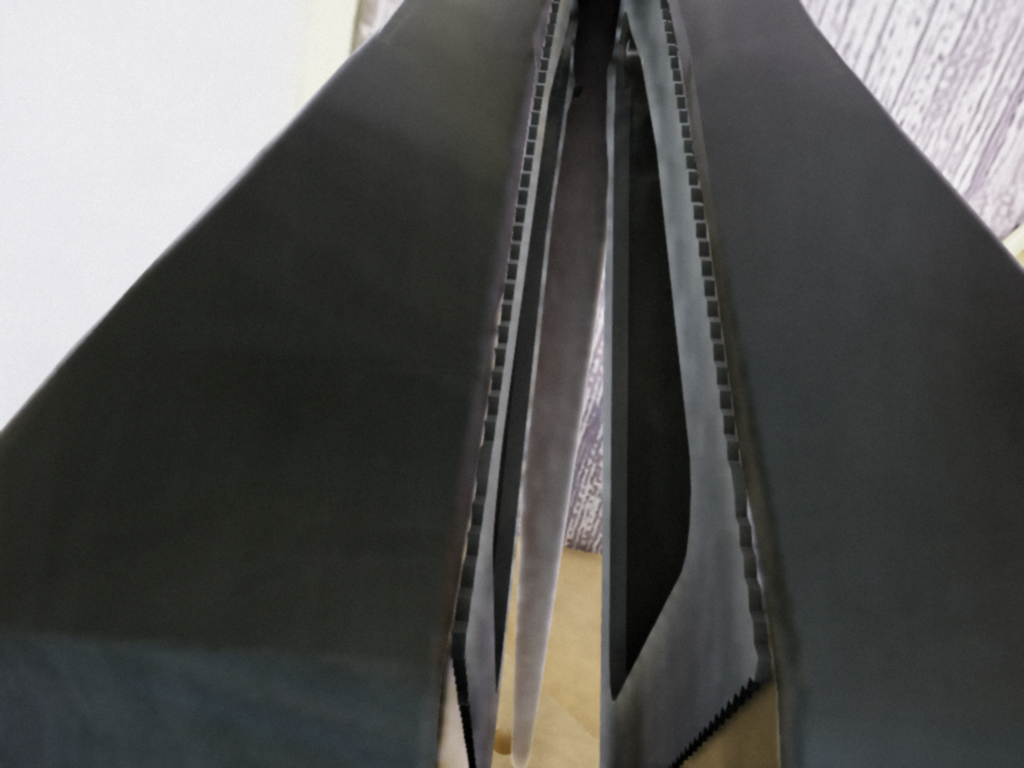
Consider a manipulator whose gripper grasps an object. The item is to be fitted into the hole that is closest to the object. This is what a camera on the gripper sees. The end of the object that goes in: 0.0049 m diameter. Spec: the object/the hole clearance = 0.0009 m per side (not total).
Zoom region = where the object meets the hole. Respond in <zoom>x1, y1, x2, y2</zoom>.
<zoom>470, 628, 610, 768</zoom>
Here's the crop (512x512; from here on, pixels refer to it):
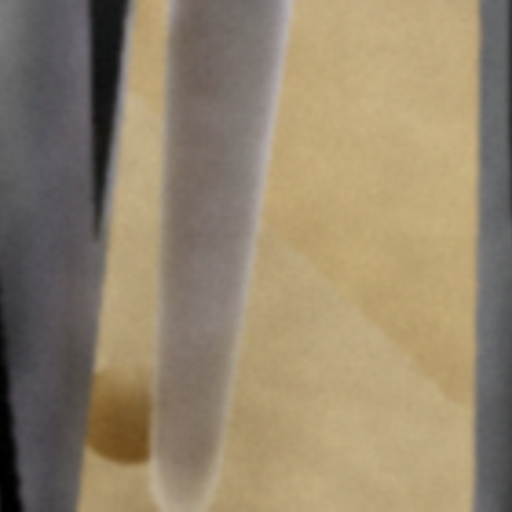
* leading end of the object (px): (183, 489)

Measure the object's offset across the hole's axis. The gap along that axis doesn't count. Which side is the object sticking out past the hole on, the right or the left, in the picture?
right

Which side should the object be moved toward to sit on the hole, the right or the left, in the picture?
left
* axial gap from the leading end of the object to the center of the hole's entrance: 7.6 mm
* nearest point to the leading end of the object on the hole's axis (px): (134, 342)
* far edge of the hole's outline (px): (134, 363)

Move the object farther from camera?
Yes

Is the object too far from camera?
No
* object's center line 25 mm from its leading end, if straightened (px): (204, 236)
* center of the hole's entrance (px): (130, 413)

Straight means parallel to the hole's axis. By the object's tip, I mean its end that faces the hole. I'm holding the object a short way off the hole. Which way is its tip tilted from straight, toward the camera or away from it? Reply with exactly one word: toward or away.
away
